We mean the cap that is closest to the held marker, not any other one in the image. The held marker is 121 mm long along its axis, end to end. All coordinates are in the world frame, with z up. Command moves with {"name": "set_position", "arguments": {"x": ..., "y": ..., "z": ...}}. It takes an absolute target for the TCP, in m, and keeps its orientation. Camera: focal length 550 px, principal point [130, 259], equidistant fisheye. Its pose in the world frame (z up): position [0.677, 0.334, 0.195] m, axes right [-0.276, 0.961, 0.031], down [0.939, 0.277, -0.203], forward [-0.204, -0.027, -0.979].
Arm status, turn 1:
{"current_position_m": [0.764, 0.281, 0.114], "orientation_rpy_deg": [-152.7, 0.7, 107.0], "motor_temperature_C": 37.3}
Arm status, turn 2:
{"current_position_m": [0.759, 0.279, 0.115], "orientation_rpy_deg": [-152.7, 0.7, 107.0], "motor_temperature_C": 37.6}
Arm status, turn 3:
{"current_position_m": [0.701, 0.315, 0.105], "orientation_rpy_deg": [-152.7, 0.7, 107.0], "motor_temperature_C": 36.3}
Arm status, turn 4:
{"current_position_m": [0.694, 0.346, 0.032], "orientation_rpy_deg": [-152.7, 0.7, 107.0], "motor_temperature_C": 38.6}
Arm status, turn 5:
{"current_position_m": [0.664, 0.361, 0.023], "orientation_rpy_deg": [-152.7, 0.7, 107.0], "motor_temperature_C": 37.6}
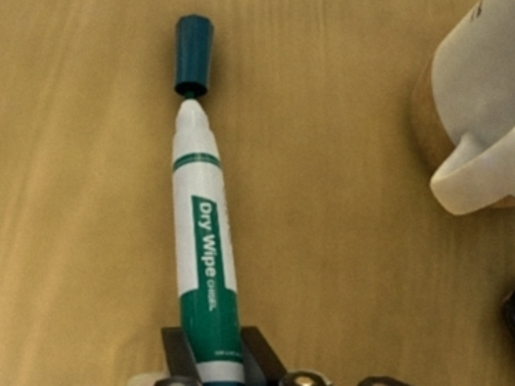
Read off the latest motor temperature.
37.6 C
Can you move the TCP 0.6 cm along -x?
{"name": "set_position", "arguments": {"x": 0.658, "y": 0.361, "z": 0.023}}
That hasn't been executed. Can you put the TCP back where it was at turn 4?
{"name": "set_position", "arguments": {"x": 0.694, "y": 0.346, "z": 0.032}}
